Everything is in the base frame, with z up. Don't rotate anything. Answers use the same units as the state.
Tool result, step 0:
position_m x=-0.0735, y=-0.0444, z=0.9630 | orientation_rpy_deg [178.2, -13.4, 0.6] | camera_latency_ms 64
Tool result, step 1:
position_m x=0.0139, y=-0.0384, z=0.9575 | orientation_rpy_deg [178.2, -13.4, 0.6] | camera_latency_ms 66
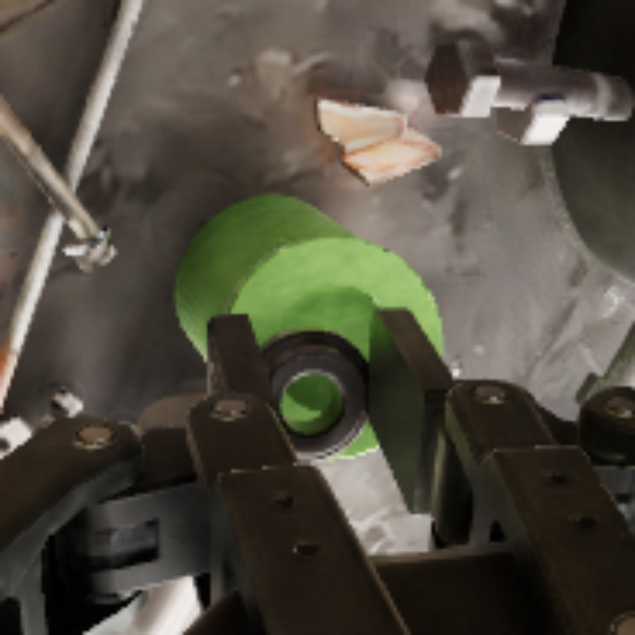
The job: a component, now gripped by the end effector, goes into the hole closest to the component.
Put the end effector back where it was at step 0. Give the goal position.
x=-0.0735, y=-0.0444, z=0.9630
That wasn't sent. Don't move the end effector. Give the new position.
x=0.0139, y=-0.0384, z=0.9575
